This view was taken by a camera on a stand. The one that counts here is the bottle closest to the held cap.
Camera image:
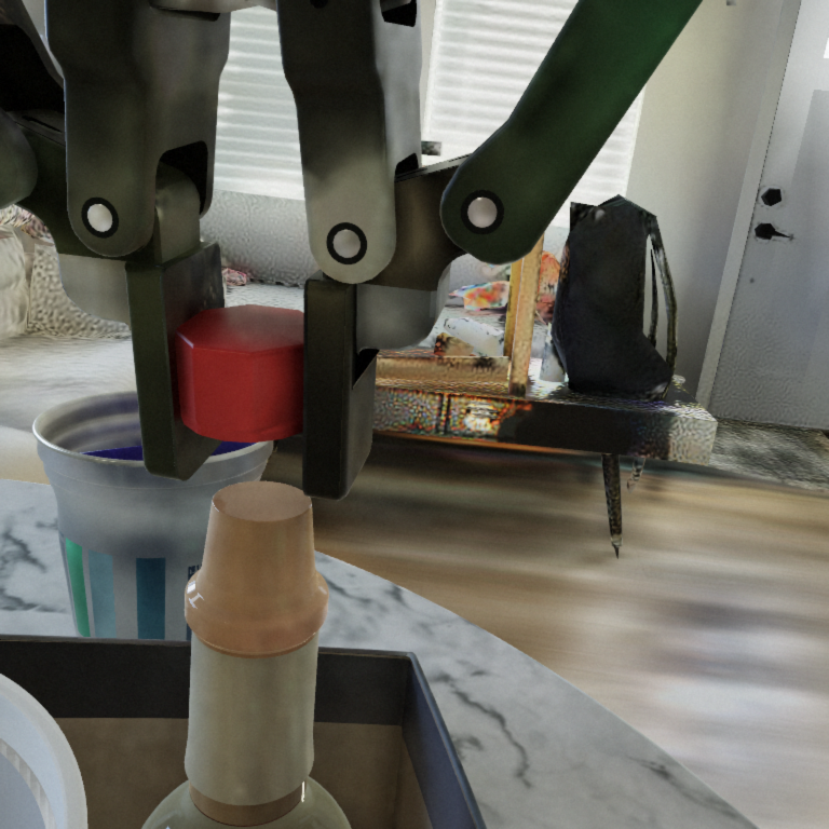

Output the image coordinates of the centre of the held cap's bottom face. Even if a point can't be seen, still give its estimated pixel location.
(252,410)
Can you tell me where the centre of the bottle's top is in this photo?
(262,499)
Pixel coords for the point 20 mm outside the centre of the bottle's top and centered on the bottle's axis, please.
(268,393)
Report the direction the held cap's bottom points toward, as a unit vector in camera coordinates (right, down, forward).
[-0.06, 0.91, 0.42]
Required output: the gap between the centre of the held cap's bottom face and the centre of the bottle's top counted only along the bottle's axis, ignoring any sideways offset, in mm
17 mm
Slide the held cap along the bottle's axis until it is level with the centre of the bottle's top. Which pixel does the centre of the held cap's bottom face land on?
(248,503)
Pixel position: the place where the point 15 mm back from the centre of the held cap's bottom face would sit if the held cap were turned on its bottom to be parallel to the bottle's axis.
(256,324)
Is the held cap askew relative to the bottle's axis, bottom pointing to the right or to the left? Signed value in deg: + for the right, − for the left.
4
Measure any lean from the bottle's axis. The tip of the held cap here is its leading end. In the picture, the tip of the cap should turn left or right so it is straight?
left
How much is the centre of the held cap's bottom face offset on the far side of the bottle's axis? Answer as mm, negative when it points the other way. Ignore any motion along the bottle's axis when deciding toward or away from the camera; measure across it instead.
-2
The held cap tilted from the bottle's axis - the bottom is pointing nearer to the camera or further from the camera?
further
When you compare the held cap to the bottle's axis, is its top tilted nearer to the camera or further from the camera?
nearer
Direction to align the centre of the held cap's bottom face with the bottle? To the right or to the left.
right
